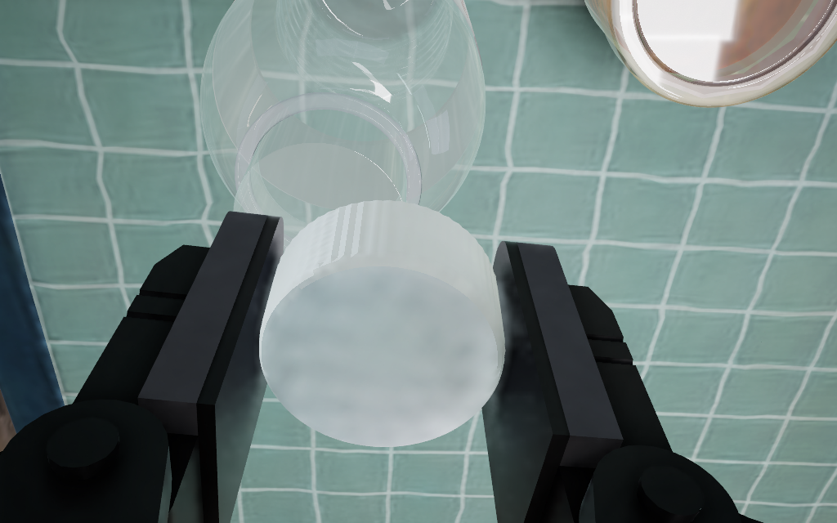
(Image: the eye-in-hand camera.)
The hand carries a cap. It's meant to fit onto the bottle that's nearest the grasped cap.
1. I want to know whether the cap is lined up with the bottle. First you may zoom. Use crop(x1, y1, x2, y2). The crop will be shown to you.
crop(90, 53, 560, 523)
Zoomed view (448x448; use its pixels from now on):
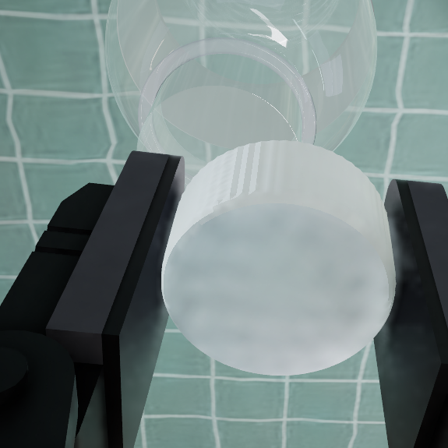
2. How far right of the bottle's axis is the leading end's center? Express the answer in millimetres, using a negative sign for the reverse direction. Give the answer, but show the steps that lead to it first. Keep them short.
Leading end at [282, 233], bottle at [219, 162]
Gap along the axis ≈ 14.3 mm
Pushed straight on, it lands at [284, 182]
Its miss has a component of 67.2 px right
Scale that way ≈ 6.28 px/mm
Offset = 67.2 / 6.28 = 10.7 mm
Final answer: 10.7
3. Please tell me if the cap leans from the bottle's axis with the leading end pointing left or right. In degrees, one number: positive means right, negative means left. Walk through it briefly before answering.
Leading end at [282, 233]
10 mm back along its center line: [279, 277]
If it were straight, that would be at [280, 277]
The difference has a component of 0.7 px left
At about 7.64 px/mm, that's 0.7 / 7.64 = 0.1 mm
Its back end leans asin(0.1 / 10) = 1° that way, so its leading end points right
Final answer: 1
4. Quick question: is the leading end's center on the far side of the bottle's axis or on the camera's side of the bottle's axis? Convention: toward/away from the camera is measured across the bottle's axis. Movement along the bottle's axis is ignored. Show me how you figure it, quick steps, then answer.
Leading end at [282, 233], bottle at [219, 162]
Gap along the axis ≈ 14.3 mm
Pushed straight on, it lands at [284, 182]
Its miss has a component of 11.5 px away from the camera
Scale that way ≈ 5.4 px/mm
Offset = 11.5 / 5.4 = 2.1 mm
Final answer: Far side
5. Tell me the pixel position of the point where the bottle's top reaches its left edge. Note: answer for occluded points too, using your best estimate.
[135, 151]
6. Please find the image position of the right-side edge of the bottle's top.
[301, 173]
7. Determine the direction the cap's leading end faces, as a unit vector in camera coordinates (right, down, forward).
[0.00, -0.53, 0.85]
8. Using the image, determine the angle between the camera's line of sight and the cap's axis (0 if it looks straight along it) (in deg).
35°
